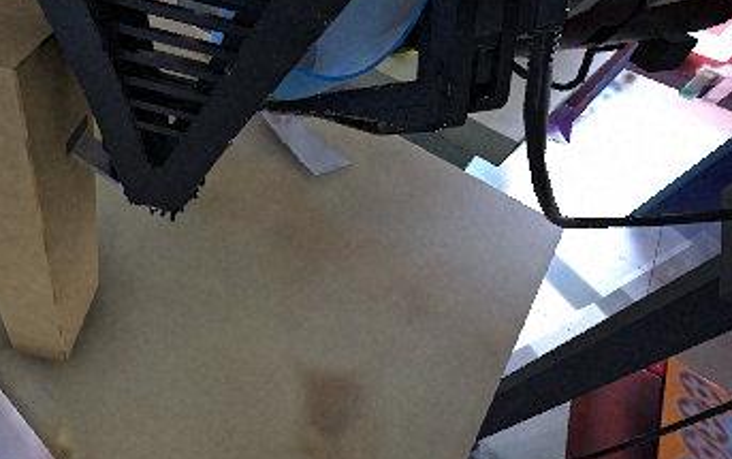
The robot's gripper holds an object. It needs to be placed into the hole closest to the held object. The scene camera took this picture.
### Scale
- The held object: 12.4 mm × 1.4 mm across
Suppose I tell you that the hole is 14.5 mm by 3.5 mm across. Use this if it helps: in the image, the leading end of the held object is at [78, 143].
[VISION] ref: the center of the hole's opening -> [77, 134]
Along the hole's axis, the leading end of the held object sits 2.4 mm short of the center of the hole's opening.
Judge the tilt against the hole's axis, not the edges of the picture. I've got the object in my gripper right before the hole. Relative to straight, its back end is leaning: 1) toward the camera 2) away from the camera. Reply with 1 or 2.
2
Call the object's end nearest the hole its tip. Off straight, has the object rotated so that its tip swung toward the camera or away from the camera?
Toward the camera
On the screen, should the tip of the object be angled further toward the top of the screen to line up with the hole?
No
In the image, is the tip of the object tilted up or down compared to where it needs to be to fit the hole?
up
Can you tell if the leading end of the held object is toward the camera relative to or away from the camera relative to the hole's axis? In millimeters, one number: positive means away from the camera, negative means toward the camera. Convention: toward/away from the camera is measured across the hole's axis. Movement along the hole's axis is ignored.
-4.8
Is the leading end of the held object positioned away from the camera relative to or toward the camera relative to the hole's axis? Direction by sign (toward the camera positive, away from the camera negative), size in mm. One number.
4.8
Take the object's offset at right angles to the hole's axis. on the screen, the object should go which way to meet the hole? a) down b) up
b
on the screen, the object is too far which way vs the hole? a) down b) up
a
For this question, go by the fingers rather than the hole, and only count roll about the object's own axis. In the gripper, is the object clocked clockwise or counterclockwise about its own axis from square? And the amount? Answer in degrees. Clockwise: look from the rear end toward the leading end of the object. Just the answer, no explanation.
Counterclockwise, 2°
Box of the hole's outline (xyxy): [68, 116, 85, 153]
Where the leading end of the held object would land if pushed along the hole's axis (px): [70, 141]
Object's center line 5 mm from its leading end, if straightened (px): [96, 147]
